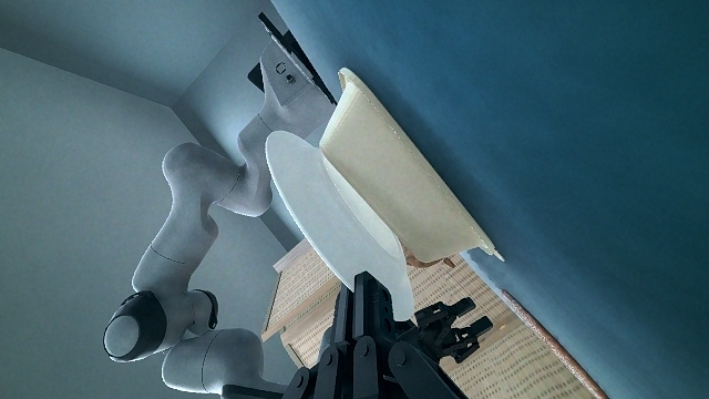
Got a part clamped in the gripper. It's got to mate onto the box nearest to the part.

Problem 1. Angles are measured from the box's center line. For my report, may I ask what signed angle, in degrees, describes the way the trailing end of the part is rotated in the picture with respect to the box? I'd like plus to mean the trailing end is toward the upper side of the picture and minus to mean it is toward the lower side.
+4°

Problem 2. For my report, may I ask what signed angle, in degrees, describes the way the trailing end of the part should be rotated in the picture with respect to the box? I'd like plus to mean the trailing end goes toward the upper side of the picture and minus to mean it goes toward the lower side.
-4°

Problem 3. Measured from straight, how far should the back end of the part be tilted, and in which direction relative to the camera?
3°, toward the camera

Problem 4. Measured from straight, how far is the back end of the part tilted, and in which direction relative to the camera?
3°, away from the camera
